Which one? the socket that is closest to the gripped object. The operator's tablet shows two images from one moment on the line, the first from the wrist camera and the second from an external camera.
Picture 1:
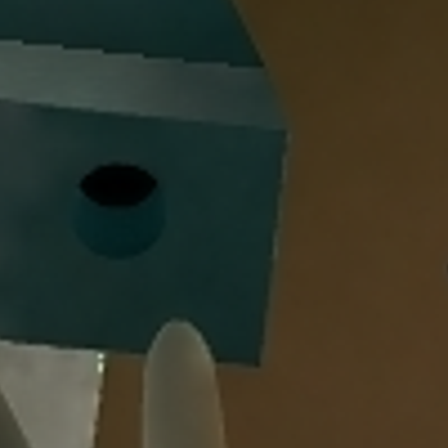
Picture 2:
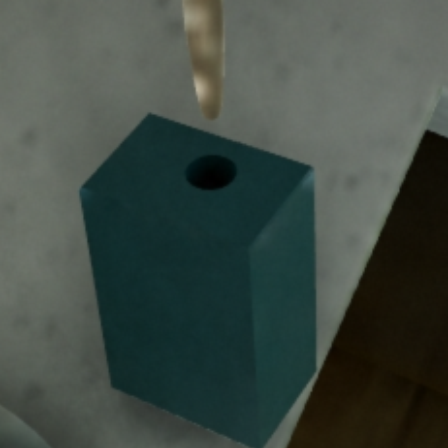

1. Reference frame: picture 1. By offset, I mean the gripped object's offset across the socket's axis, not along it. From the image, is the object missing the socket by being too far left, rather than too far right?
No
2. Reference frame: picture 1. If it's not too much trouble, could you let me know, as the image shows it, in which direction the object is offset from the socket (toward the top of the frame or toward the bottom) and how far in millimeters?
Toward the bottom of the frame, 7.3 mm
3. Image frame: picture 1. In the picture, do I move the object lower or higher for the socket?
Move it higher in the picture.
